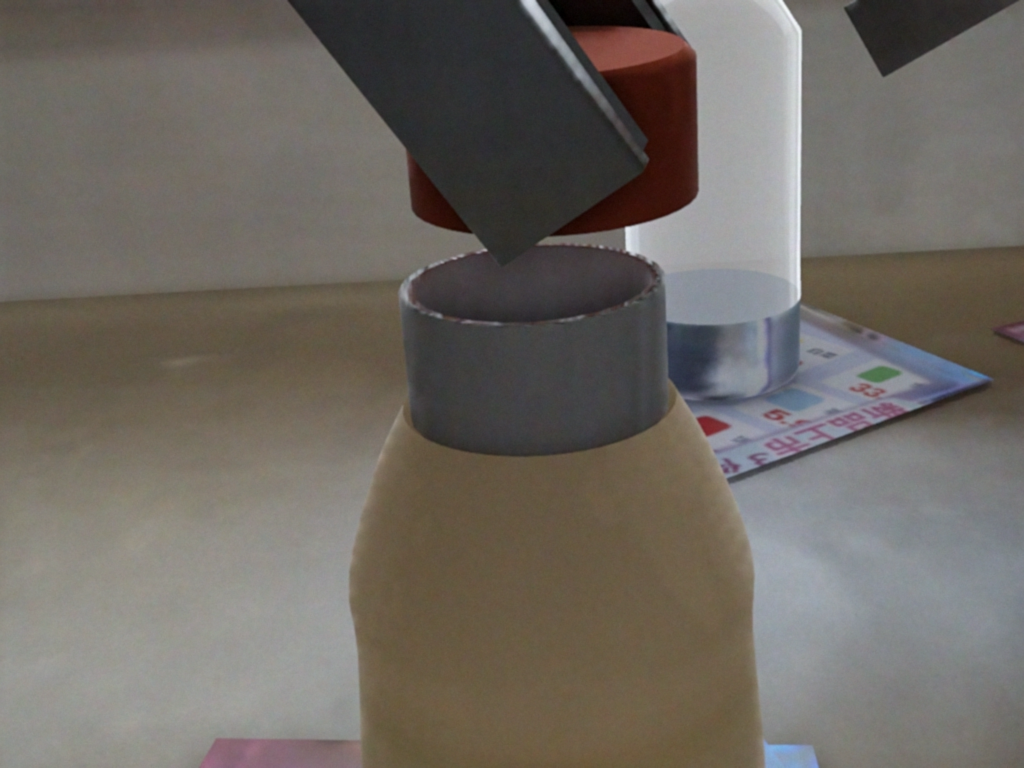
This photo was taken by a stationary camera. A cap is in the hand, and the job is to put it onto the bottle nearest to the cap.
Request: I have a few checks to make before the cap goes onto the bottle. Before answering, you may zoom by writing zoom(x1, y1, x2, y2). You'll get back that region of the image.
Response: zoom(270, 0, 860, 590)
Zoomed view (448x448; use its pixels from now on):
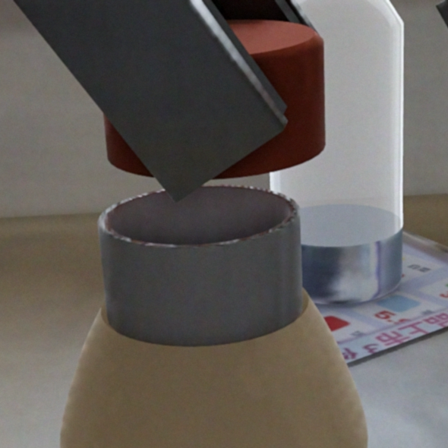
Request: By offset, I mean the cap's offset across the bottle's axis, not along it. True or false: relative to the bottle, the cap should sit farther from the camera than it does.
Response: False
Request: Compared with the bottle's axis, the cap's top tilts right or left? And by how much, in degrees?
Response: 0°
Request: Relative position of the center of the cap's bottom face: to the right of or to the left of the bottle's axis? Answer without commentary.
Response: Right
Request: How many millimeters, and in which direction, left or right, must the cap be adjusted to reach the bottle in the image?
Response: 3.9 mm, left
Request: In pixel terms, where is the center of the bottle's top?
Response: (198, 213)
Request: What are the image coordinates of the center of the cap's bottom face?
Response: (215, 147)
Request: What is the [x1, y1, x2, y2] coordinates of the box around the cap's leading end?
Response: [107, 120, 325, 180]
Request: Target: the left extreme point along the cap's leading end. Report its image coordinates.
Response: (107, 154)
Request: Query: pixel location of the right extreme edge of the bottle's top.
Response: (300, 207)
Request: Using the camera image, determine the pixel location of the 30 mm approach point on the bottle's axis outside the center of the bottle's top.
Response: (186, 43)
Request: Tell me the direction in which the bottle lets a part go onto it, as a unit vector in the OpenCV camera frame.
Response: [0.07, 0.92, 0.38]
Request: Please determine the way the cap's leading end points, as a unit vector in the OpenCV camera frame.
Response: [0.06, 0.92, 0.38]
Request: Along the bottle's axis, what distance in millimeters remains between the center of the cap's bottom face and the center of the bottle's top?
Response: 8.8 mm
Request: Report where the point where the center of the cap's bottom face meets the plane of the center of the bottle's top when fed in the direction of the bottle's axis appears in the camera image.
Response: (218, 193)
